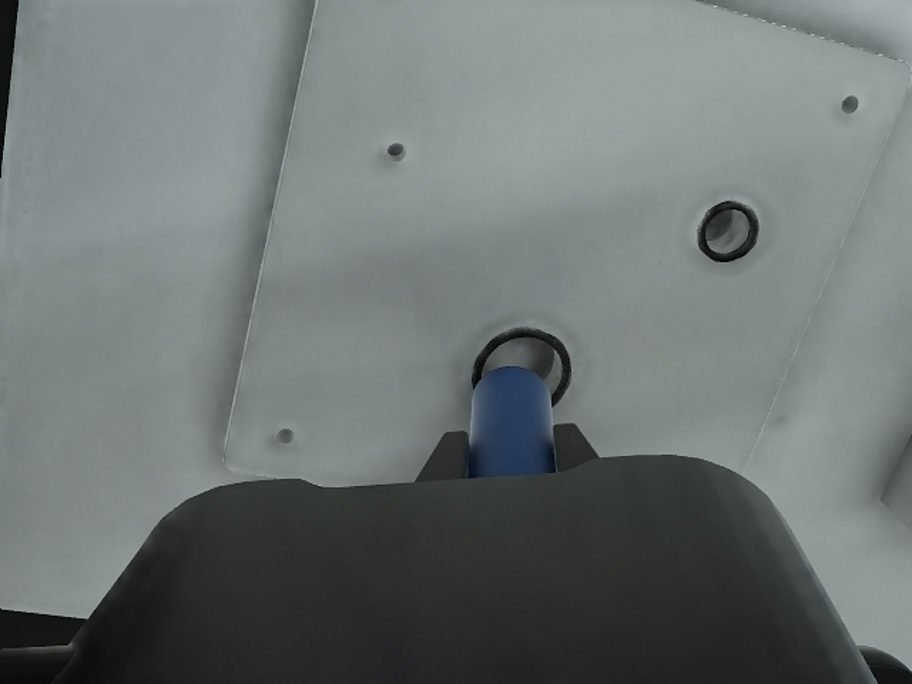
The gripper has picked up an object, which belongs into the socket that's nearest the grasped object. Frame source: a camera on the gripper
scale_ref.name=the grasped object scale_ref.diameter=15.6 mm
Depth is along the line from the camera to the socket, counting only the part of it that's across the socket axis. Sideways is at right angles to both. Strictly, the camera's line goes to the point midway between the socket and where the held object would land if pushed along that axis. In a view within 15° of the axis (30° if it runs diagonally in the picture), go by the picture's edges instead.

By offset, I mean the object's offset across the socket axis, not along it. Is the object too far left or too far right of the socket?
left
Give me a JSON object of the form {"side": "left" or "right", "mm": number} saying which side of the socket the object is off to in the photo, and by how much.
{"side": "left", "mm": 4.1}
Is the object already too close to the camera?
No
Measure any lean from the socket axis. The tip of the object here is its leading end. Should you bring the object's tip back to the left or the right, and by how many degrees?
The left, 10°
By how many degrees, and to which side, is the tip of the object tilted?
10° to the right
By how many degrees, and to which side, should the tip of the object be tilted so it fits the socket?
10° to the left
